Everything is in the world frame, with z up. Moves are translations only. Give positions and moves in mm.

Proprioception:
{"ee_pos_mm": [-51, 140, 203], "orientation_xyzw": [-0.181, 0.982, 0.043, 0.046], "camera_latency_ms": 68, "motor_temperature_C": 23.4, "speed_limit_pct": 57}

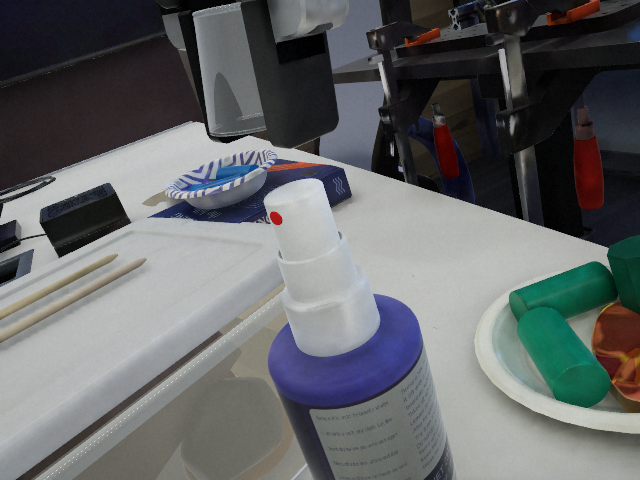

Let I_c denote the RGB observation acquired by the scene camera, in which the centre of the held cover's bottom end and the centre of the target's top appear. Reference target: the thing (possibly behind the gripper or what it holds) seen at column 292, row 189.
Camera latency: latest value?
68 ms
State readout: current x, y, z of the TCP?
[-51, 140, 203]
